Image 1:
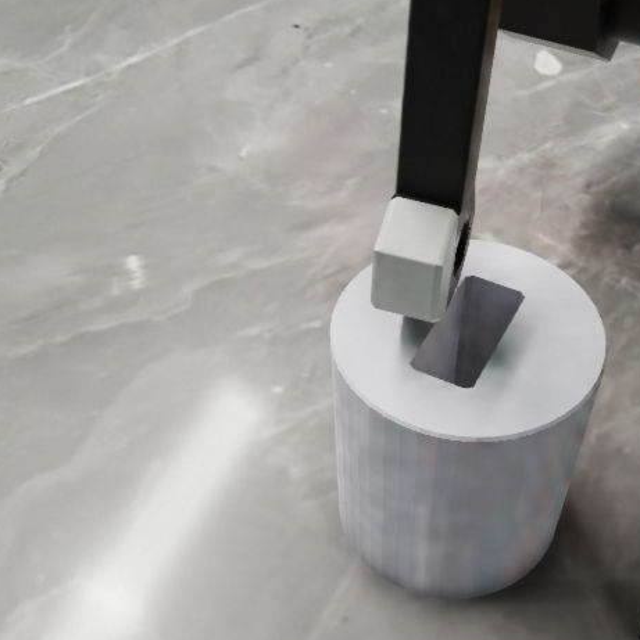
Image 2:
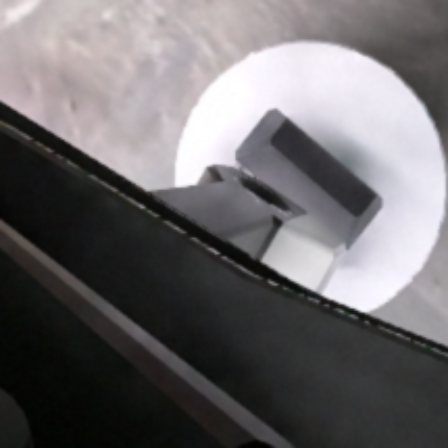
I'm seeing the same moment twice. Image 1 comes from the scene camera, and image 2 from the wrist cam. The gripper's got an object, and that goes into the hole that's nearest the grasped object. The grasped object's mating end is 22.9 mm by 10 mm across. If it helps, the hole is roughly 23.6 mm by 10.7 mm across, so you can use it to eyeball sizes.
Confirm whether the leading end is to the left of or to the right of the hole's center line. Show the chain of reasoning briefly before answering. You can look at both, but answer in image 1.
Leading end at [420, 294], hole at [469, 329]
Gap along the axis ≈ 4.2 mm
Pushed straight in, it lands at [419, 314]
Its miss has a component of 51.2 px to the left
Scale that way ≈ 6.25 px/mm
Offset = 51.2 / 6.25 = 8.2 mm
=> Left

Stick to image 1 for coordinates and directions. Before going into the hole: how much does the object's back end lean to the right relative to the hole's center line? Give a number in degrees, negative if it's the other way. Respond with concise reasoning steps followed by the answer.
Leading end at [420, 294]
30 mm back along its center line: [440, 116]
If it were straight, that would be at [430, 127]
The difference has a component of 8.5 px to the right
At about 7.58 px/mm, that's 8.5 / 7.58 = 1.1 mm
Its back end leans asin(1.1 / 30) = 2° that way, so its leading end points to the left
=> +2

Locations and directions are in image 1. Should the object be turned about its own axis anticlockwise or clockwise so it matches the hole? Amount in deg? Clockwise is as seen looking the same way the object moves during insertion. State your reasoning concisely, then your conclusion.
Across its leading end, its midline runs from [390, 287] to [451, 302]
Matched to the hole, that would run from [391, 284] to [449, 305]
So it's rolled about 9° anticlockwise
=> Clockwise, 9°

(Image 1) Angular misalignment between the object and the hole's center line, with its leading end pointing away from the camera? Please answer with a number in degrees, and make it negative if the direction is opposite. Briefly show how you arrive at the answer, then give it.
Leading end at [420, 294]
30 mm back along its center line: [440, 116]
If it were straight, that would be at [430, 127]
The difference has a component of 12.9 px further from the camera
At about 4.41 px/mm, that's 12.9 / 4.41 = 2.9 mm
Its back end leans asin(2.9 / 30) = 6° that way, so its leading end points nearer to the camera
=> -6

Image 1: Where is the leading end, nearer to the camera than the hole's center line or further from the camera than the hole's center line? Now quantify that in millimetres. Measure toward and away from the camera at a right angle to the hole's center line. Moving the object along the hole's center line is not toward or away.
Further, 2.3 mm

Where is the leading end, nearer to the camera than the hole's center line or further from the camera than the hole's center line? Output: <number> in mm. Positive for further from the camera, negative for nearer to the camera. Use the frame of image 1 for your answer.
+2.3
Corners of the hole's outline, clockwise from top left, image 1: [467, 273], [527, 293], [471, 391], [407, 366]
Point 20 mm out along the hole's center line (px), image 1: [481, 230]
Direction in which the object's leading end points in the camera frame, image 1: [-0.08, 0.68, 0.73]
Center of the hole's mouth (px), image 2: [307, 178]
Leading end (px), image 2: [273, 227]
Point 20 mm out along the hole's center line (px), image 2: [290, 193]
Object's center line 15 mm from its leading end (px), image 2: [248, 236]
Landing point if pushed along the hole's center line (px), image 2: [277, 222]
